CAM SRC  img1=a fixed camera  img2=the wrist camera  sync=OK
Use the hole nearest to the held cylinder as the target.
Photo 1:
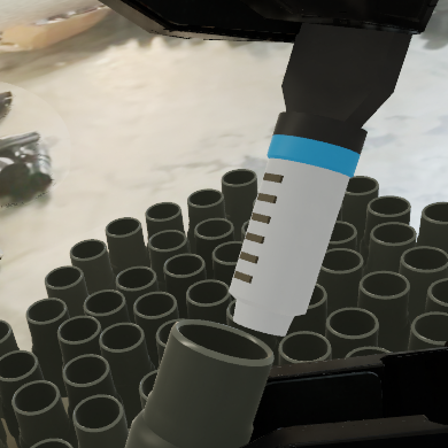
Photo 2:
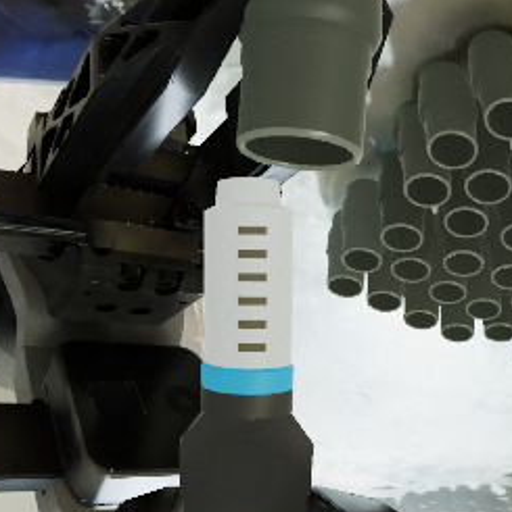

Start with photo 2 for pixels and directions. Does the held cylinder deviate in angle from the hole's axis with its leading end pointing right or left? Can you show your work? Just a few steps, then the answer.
Leading end at [248, 182]
50 mm back along its center line: [245, 474]
If it were straight, that would be at [215, 479]
The difference has a component of 28.6 px right
At about 5.79 px/mm, that's 28.6 / 5.79 = 4.9 mm
Its tail end leans asin(4.9 / 50) = 6° that way, so its leading end points left
So: left
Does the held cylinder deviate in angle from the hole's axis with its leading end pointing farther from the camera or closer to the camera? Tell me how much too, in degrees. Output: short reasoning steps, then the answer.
If it were straight, the held cylinder would be seen about 77° from end-on
It's seen about 81° from end-on
Its tail end leans 81 - 77 = 4° farther from the camera, so its leading end points closer to the camera
So: 4° closer
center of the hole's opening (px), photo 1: [223, 339]
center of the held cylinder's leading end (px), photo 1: [259, 327]
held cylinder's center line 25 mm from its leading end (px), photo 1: [300, 196]
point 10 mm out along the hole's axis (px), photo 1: [238, 291]
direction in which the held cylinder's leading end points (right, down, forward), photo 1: [-0.25, 0.95, 0.20]
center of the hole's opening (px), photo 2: [298, 154]
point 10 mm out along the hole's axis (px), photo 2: [294, 211]
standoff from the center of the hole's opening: 5.8 mm
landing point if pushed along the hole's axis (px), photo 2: [251, 149]
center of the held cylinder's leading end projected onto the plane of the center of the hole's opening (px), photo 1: [249, 355]
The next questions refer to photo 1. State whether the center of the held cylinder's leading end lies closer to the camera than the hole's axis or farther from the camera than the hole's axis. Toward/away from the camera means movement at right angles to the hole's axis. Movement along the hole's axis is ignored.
closer
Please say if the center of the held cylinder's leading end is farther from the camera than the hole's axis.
no
